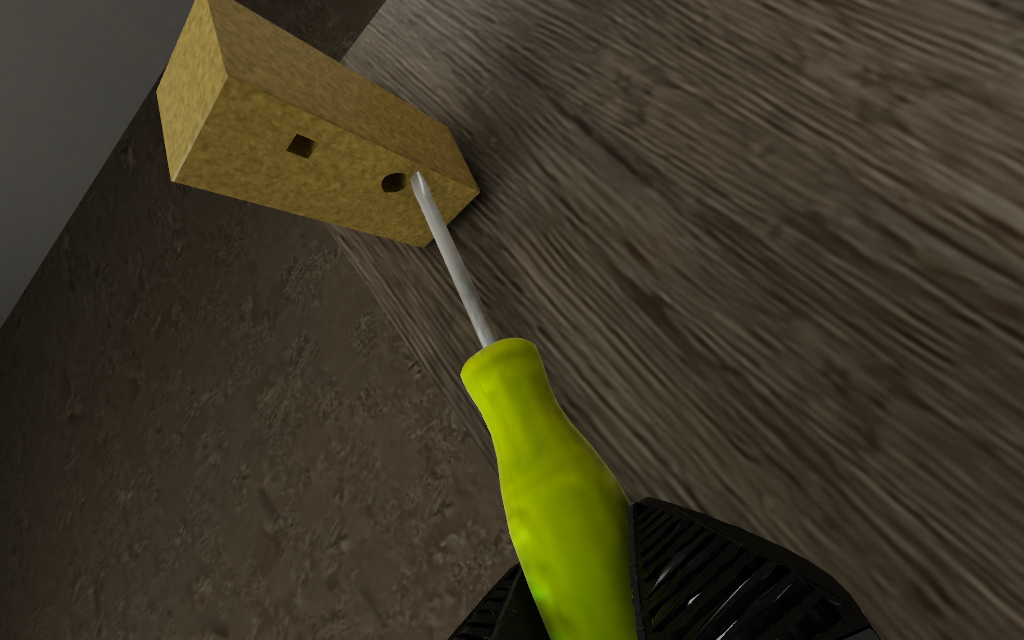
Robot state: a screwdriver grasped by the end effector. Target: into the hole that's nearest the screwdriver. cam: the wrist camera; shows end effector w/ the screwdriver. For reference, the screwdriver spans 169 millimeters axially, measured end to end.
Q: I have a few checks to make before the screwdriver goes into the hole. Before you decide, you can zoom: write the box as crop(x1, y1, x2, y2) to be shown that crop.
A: crop(320, 110, 460, 250)
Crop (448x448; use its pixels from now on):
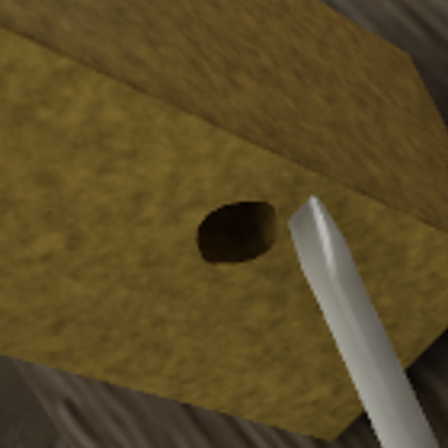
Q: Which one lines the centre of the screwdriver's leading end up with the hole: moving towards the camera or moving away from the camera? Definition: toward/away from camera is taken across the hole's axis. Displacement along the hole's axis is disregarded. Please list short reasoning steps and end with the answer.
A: Leading end at (303, 209), hole at (238, 233)
Gap along the axis ≈ 3.9 mm
Pushed straight in, it lands at (291, 184)
Its miss has a component of 27.3 px towards the camera
Scale that way ≈ 6.57 px/mm
Offset = 27.3 / 6.57 = 4.2 mm
Answer: away
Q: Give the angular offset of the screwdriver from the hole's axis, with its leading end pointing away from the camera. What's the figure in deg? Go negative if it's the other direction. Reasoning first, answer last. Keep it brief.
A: If it were straight, the screwdriver would be seen about 48° from end-on
It's seen about 42° from end-on
Its rear end leans 48 - 42 = 6° towards the camera, so its leading end points away from the camera
Answer: +6
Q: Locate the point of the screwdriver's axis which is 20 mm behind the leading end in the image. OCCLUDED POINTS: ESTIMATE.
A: (361, 337)
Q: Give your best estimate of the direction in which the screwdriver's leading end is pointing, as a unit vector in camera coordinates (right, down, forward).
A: [-0.40, -0.80, 0.45]
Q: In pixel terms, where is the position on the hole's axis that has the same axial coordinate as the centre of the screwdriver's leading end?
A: (249, 259)
